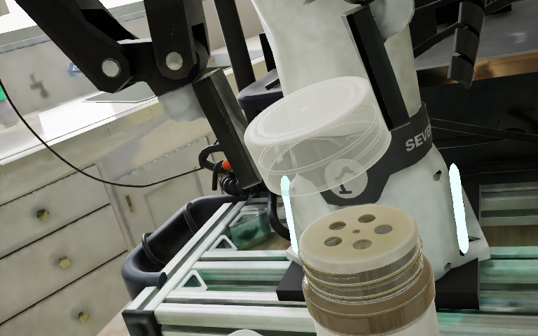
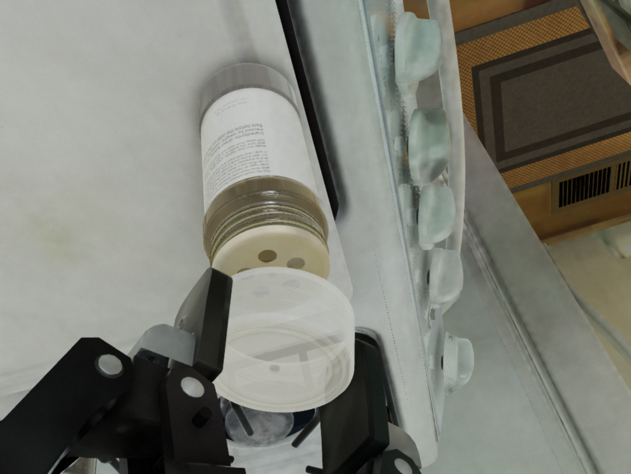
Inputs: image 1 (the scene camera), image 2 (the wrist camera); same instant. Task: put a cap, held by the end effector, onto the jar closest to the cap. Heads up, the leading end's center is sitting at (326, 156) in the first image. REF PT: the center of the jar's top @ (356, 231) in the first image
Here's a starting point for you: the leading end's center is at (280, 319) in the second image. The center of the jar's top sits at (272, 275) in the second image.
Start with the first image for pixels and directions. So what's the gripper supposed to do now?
Tilt the cap's back end 10 degrees right and 6 degrees away from the camera, pivoting on its leading end. Shift the cap 4.2 mm right and 6.5 mm towards the camera. Then push it straight on.
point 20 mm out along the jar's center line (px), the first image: (344, 176)
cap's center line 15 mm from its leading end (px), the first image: (308, 117)
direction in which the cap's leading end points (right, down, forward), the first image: [0.41, 0.82, 0.40]
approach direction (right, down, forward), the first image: [0.25, 0.91, 0.34]
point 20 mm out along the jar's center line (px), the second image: (278, 321)
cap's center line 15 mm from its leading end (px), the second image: (275, 360)
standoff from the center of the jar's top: 25.7 mm
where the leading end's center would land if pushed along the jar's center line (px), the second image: (271, 258)
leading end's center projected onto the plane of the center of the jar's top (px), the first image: (341, 224)
